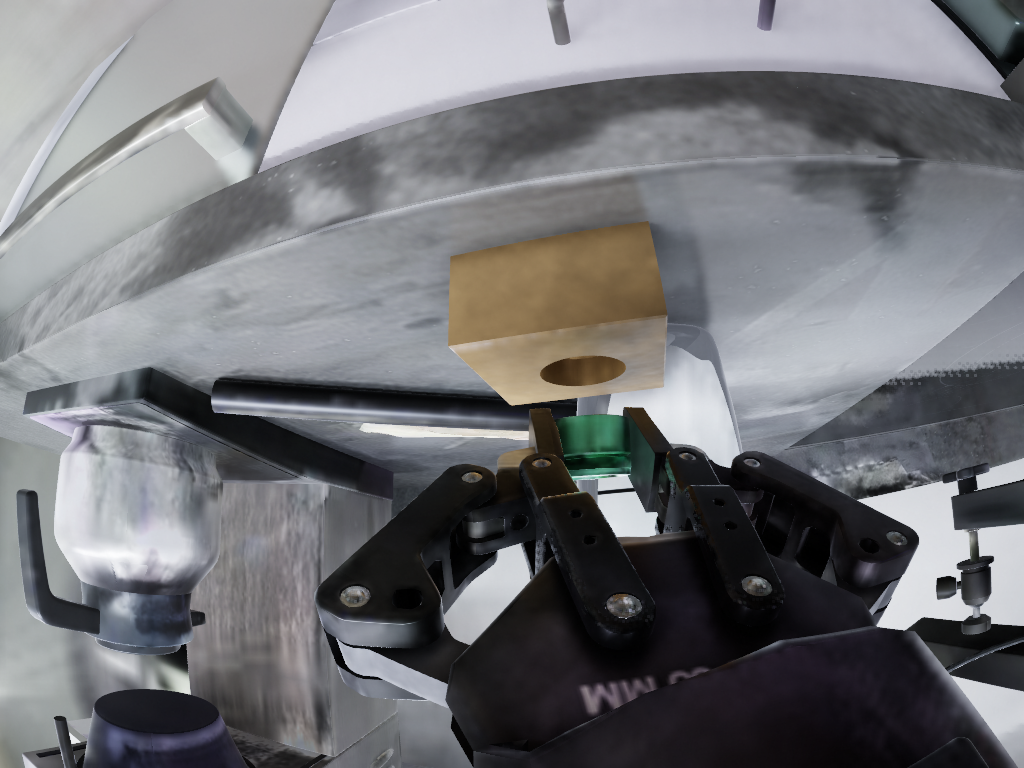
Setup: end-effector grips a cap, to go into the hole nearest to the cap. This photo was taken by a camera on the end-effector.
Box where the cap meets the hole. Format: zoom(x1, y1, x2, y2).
zoom(490, 310, 680, 500)
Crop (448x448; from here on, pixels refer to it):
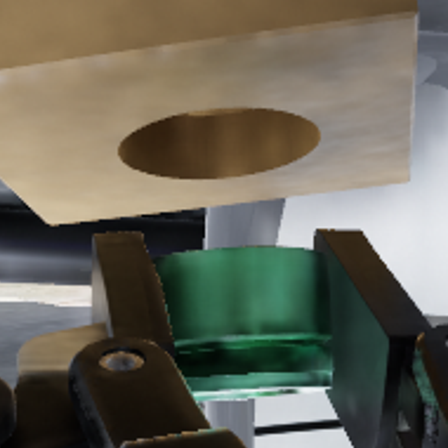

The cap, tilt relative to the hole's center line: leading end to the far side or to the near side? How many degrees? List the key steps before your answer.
Leading end at x=228, y=263
10 mm back along its center line: x=232, y=329
If it were straight, that would be at x=233, y=328
The difference has a component of 0.9 px to the far side
At about 1.23 px/mm, that's 0.9 / 1.23 = 0.7 mm
Its rear end leans asin(0.7 / 10) = 4° that way, so its leading end points to the near side
So: near side, 4 degrees

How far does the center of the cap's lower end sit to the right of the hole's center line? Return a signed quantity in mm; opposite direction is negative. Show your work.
Leading end at x=228, y=263, hole at x=219, y=146
Gap along the axis ≈ 20.8 mm
Pushed straight in, it lands at x=217, y=135
Its miss has a component of 0.8 px left
Scale that way ≈ 6.27 px/mm
Offset = 0.8 / 6.27 = 0.1 mm
So: -0.1

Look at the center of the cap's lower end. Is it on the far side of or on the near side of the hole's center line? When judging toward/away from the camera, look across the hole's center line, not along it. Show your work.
Leading end at x=228, y=263, hole at x=219, y=146
Gap along the axis ≈ 20.8 mm
Pushed straight in, it lands at x=217, y=135
Its miss has a component of 11.0 px to the near side
Scale that way ≈ 2.17 px/mm
Offset = 11.0 / 2.17 = 5.1 mm
So: near side

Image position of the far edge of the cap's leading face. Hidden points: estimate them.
x=230, y=279

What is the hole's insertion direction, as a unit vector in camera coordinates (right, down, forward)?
[-0.03, -0.95, 0.33]

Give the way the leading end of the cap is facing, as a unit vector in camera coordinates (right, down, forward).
[-0.03, -0.97, 0.25]

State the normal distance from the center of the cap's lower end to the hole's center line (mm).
5.1 mm
